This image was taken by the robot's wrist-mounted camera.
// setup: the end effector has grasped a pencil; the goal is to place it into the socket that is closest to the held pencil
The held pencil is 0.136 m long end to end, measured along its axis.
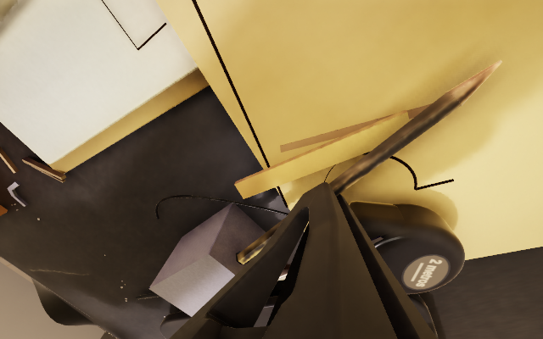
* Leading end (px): (242, 258)
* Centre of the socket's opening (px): (240, 257)
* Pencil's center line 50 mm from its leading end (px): (304, 211)
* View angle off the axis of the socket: 47 deg
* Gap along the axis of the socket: 1.6 mm
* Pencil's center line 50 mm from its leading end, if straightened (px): (313, 221)
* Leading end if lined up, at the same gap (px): (242, 256)
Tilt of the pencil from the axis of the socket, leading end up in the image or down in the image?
Down
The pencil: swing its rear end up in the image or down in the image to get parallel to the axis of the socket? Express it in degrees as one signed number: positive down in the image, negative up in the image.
7
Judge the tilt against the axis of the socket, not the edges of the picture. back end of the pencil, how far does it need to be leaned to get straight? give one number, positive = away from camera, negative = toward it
+3°
